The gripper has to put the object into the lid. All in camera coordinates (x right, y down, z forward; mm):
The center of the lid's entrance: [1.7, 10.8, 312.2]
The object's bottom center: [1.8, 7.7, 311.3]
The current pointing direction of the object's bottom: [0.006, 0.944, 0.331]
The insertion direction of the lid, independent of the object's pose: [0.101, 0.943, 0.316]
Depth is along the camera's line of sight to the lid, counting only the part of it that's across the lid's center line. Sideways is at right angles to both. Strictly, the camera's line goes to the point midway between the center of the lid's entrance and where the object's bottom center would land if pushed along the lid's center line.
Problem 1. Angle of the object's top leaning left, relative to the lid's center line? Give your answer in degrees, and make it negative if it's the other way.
-5.4

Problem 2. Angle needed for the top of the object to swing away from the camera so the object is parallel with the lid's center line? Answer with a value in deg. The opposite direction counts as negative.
+1.0

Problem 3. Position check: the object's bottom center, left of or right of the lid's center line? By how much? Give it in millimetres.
Right, 0.4 mm
